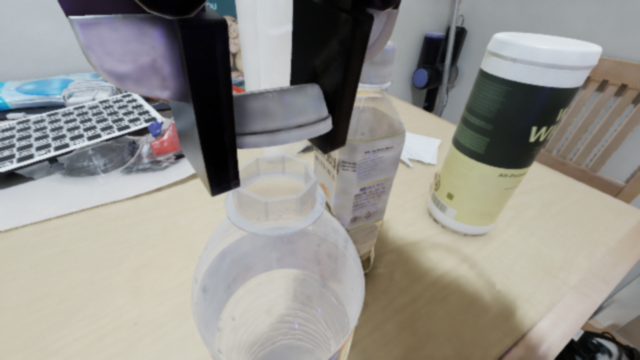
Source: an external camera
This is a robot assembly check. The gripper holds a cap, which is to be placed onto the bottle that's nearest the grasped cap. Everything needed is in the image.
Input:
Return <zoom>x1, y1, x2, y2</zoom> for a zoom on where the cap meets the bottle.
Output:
<zoom>220, 70, 380, 230</zoom>
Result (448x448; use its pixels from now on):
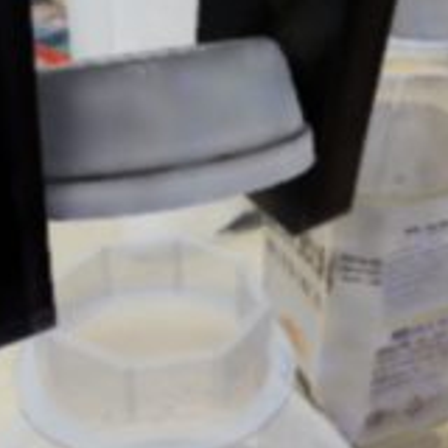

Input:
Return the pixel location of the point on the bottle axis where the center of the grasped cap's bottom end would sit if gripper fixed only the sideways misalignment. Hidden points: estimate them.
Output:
[150, 189]

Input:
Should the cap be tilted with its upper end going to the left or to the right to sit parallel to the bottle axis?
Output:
right

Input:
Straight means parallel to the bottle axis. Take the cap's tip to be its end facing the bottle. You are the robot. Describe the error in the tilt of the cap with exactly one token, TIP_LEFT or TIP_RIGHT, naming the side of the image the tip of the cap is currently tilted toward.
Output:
TIP_RIGHT

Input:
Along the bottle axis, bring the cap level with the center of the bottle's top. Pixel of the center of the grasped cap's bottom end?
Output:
[169, 287]

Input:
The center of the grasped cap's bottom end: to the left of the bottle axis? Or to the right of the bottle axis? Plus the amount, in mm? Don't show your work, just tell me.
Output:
right, 1.4 mm

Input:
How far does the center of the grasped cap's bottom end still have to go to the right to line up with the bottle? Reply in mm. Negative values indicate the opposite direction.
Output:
-1.4

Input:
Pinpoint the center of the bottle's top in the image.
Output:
[155, 292]

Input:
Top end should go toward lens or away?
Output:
toward

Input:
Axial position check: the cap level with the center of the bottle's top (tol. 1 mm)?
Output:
no
